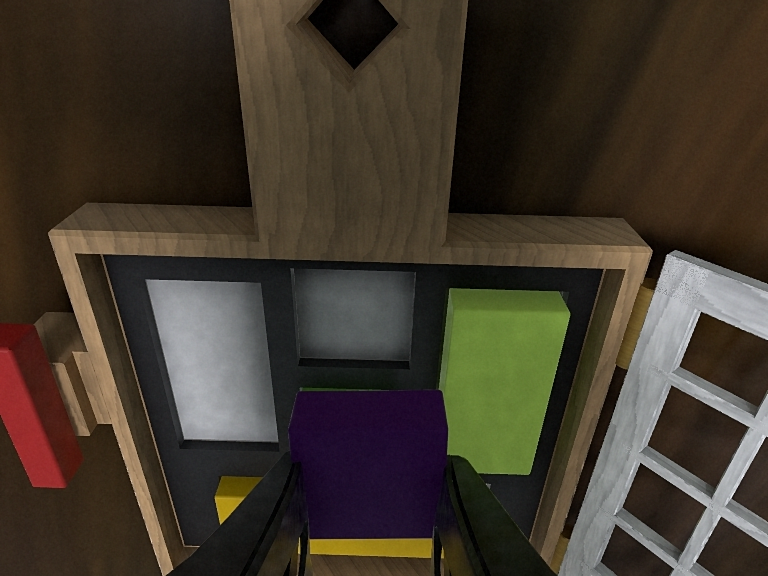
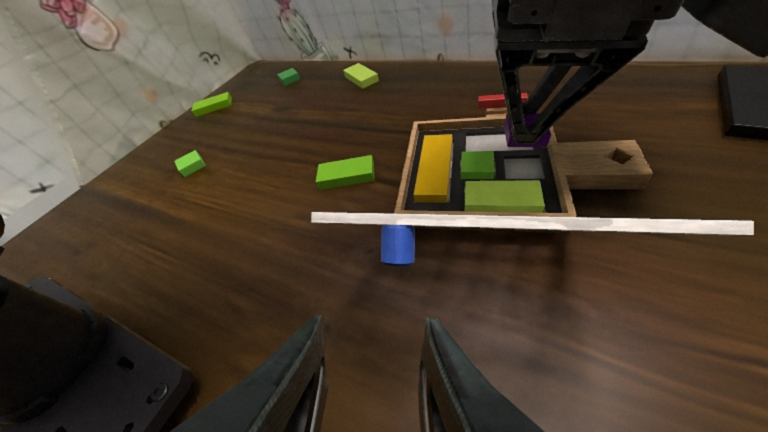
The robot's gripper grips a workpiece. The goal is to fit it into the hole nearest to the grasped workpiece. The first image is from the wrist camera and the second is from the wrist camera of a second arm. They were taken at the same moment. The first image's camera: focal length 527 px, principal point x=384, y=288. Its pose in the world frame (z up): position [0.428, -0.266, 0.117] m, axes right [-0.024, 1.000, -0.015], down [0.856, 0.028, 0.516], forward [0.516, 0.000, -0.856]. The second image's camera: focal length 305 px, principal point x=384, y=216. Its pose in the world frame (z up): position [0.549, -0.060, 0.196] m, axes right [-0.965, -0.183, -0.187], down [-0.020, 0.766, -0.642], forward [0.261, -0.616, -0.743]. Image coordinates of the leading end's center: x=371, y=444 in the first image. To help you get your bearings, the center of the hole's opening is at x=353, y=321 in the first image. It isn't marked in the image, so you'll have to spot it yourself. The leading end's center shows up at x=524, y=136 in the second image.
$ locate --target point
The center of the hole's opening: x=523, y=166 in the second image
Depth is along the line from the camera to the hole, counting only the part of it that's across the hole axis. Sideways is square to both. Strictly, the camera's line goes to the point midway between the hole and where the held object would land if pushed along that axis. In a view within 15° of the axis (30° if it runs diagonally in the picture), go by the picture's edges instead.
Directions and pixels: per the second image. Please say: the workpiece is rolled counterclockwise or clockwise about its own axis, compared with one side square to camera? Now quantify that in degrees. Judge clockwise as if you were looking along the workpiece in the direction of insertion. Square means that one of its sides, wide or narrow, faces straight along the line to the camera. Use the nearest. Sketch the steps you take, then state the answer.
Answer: Across its leading end, its midline runs from x=505, y=136 to x=543, y=136
Square to the camera, that would run from x=505, y=133 to x=543, y=139
So it's rolled about 17° counterclockwise
Answer: counterclockwise, 17°

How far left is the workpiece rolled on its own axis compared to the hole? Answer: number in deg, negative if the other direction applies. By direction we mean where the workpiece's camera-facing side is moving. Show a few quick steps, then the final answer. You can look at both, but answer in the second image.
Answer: Across its leading end, its midline runs from x=505, y=136 to x=543, y=136
Matched to the hole, that would run from x=505, y=135 to x=543, y=136
So it's rolled about 2° right
Answer: -2

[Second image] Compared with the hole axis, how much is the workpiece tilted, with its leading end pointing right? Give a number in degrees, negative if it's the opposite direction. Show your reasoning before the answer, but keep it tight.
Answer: Leading end at x=524, y=136
10 mm back along its center line: x=527, y=124
If it were straight, that would be at x=526, y=124
The difference has a component of 1.3 px right
At about 1.49 px/mm, that's 1.3 / 1.49 = 0.9 mm
Its back end leans asin(0.9 / 10) = 5° that way, so its leading end points left
Answer: -5

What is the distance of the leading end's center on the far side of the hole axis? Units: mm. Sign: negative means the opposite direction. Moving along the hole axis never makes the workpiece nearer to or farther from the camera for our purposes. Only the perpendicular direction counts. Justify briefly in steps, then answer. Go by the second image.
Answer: The second image: leading end at x=524, y=136, hole at x=523, y=166
The first image: leading end at x=371, y=444, hole at x=353, y=321
Let g be the gap along the axis, d the offset away from the second image's camera, and s the offset to the right in the second image
s ≈ -3.6 mm
In the second image it looks 22.4 mm out along the axis: 0.76 g + 0.65 d + 0.01 s = 22.4
In the first image it looks 6.2 mm across the axis (right is positive): -0.99 d + 0.11 s = 6.2
Solving: g = 35.2 mm, d = -6.7 mm
Answer: -6.7

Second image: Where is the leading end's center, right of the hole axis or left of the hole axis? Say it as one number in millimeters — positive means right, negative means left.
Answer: -3.6

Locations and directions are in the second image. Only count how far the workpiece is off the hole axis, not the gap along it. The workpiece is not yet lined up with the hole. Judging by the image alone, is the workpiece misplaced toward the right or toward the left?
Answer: Toward the left
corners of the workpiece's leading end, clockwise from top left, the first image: x=296, y=389, x=442, y=387, x=438, y=493, x=307, y=495
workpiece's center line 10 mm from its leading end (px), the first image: x=370, y=483
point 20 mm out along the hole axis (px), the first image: x=347, y=374
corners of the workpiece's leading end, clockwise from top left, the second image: x=503, y=125, x=540, y=125, x=547, y=147, x=507, y=147
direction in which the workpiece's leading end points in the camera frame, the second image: [0.11, 0.63, 0.77]
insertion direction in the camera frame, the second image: [0.19, 0.64, 0.74]
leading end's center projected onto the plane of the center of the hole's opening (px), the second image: x=517, y=171
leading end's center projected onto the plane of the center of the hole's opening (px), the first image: x=376, y=338

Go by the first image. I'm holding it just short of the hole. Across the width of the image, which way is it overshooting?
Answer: To the right.

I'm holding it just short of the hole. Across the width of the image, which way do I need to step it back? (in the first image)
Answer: To the left.

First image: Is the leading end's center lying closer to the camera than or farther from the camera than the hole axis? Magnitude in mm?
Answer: farther, 4.5 mm

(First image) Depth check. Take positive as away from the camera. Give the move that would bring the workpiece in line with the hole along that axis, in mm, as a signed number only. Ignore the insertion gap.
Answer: -4.5
